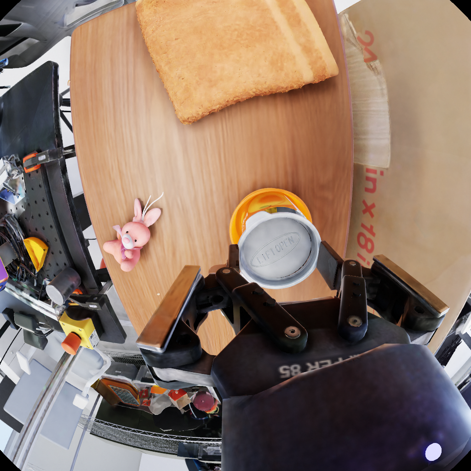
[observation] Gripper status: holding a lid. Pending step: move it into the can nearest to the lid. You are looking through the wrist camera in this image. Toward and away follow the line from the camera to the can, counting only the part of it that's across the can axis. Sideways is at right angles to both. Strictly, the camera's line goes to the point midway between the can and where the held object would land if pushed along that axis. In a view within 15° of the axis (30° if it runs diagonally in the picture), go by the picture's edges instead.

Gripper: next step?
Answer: Move the lid 3 mm right and 6 mm away from the camera. Then slide it straight in.
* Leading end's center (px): (278, 249)
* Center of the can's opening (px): (277, 239)
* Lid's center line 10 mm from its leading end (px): (280, 255)
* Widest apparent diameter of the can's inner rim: 67 px
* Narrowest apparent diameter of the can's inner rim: 59 px
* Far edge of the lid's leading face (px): (289, 277)
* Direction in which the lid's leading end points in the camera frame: [-0.01, -0.42, 0.91]
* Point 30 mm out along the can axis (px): (284, 255)
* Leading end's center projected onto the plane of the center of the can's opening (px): (272, 235)
